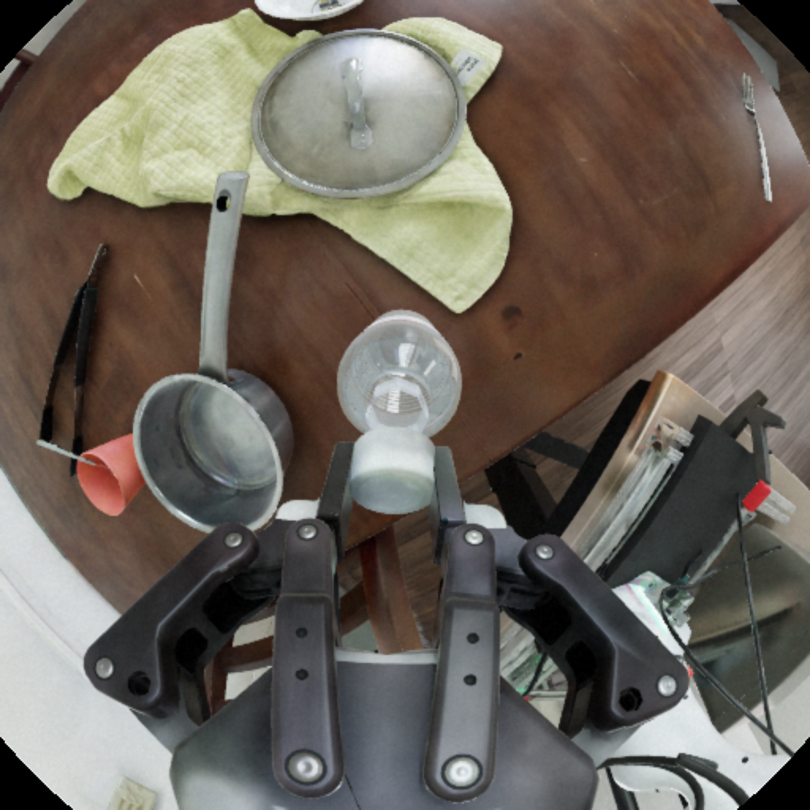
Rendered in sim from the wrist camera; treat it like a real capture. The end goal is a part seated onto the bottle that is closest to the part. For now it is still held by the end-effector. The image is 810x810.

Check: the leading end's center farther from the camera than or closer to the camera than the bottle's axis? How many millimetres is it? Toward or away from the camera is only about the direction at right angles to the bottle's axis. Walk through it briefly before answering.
Leading end at [394, 454], bottle at [396, 416]
Gap along the axis ≈ 14.2 mm
Pushed straight on, it lands at [395, 439]
Its miss has a component of 22.6 px farther from the camera
Scale that way ≈ 2.39 px/mm
Offset = 22.6 / 2.39 = 9.5 mm
Answer: 9.5 mm farther
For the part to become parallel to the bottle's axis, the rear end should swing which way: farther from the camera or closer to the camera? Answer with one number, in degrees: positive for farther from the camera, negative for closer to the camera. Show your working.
Leading end at [394, 454]
10 mm back along its center line: [393, 477]
If it were straight, that would be at [393, 467]
The difference has a component of 11.2 px farther from the camera
At about 2.6 px/mm, that's 11.2 / 2.6 = 4.3 mm
Its rear end leans asin(4.3 / 10) = 25° that way, so its leading end points closer to the camera
Answer: -25
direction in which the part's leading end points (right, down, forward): [0.01, -0.68, 0.73]
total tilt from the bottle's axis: 25°
